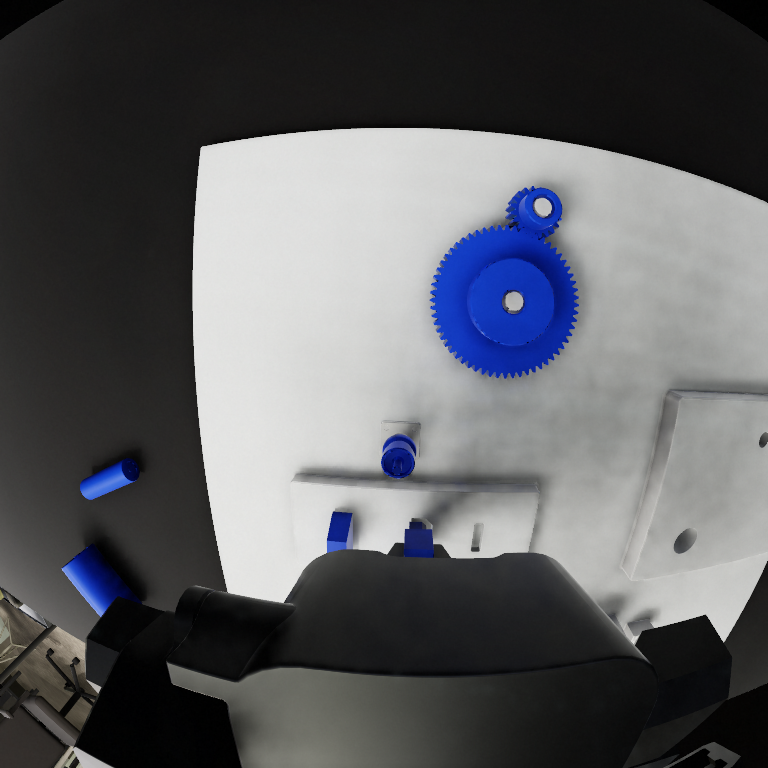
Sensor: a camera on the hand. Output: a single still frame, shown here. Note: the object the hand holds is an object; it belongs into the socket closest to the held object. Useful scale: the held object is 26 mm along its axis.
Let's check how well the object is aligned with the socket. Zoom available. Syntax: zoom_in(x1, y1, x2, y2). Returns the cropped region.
zoom_in(360, 480, 460, 580)
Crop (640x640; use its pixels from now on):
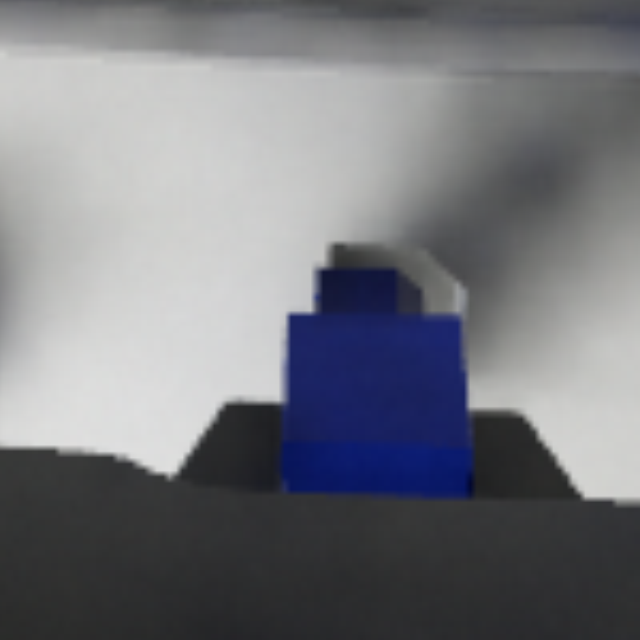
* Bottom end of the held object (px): [365, 361]
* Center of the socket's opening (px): [391, 352]
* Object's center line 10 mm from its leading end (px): [366, 436]
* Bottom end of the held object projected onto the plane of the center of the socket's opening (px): [365, 352]
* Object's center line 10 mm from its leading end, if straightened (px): [364, 439]
